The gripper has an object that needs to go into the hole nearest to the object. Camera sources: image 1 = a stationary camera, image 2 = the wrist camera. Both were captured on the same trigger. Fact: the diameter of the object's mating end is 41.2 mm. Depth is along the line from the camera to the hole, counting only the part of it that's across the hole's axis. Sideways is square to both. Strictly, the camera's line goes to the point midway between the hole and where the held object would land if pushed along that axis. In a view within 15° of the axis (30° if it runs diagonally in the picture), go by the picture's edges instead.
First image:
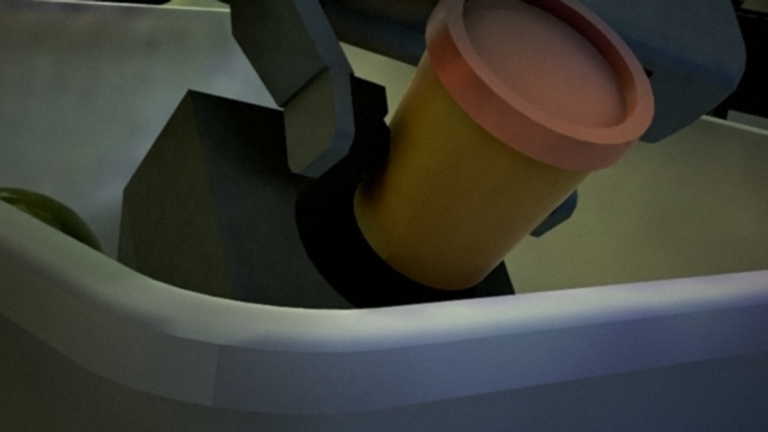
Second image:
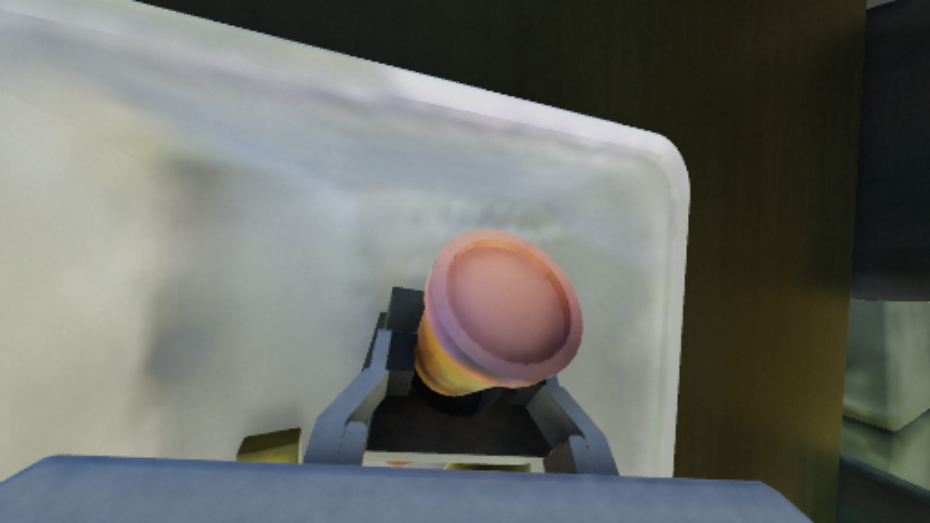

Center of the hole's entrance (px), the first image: (388, 245)
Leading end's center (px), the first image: (423, 228)
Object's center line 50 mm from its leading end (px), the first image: (539, 71)
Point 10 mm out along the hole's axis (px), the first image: (411, 218)
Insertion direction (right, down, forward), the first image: [-0.51, 0.61, 0.61]
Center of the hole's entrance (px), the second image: (458, 359)
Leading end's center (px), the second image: (452, 353)
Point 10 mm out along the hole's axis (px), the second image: (465, 351)
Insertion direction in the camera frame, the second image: [-0.30, 0.58, 0.76]
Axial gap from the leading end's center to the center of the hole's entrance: 7.2 mm
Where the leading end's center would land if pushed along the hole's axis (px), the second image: (447, 358)
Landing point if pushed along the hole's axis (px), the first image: (406, 247)
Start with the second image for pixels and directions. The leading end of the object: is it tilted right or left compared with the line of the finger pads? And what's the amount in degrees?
Left, 6.7 deg
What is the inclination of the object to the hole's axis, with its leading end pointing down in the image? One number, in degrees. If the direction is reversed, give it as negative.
-1.2
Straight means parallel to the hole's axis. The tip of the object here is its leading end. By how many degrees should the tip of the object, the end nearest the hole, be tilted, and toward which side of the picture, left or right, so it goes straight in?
3.4° to the right
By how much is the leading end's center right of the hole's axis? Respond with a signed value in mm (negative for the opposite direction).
-5.2
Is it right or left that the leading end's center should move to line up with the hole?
Right
